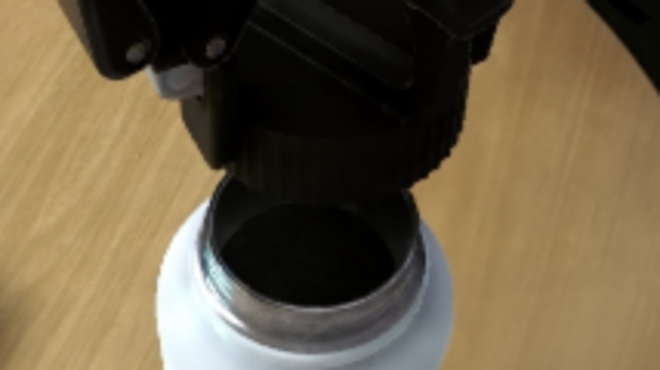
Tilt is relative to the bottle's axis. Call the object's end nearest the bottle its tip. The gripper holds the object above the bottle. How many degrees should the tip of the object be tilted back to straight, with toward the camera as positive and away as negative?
-8°
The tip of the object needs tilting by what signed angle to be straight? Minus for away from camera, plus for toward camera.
-8°
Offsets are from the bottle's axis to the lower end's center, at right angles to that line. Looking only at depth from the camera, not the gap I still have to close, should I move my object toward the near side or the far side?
Toward the near side.
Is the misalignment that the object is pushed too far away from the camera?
Yes
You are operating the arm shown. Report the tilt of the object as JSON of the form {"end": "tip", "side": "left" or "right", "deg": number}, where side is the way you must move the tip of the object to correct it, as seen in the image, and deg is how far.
{"end": "tip", "side": "left", "deg": 5}
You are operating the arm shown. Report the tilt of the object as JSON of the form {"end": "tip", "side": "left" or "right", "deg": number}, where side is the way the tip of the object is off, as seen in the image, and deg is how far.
{"end": "tip", "side": "right", "deg": 5}
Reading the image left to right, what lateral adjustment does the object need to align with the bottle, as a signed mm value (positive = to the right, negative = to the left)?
-2.0 mm
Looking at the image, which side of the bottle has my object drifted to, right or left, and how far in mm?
Right, 2.0 mm
